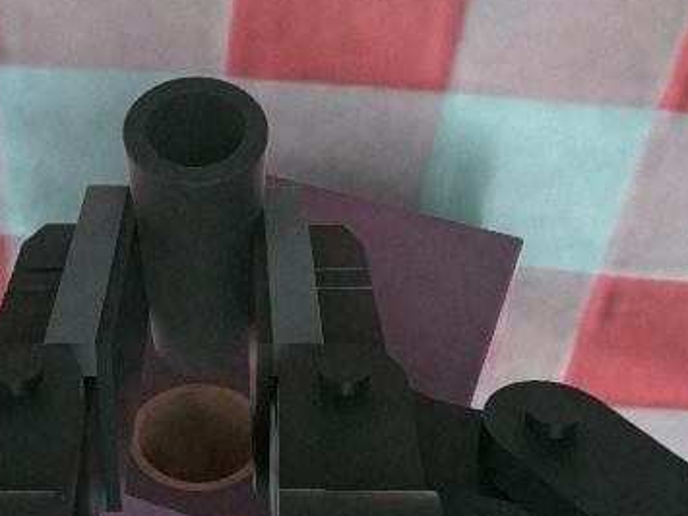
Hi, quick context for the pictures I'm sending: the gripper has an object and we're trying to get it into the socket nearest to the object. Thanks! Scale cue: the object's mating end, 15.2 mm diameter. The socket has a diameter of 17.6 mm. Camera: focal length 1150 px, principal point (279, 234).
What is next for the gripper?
Tilt the object's back end 15° further from the camera, pivoting on its leading end. Shift the object 6 mm nearer to the camera. Then guide it straight in.
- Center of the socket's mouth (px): (199, 434)
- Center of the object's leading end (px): (202, 336)
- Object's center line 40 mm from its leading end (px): (196, 154)
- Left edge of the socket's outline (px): (138, 435)
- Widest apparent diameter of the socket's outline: 121 px
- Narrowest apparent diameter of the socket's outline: 91 px
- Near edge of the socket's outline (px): (199, 482)
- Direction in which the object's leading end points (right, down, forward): [-0.04, 0.59, 0.81]
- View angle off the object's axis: 31°
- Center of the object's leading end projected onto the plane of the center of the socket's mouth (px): (202, 403)
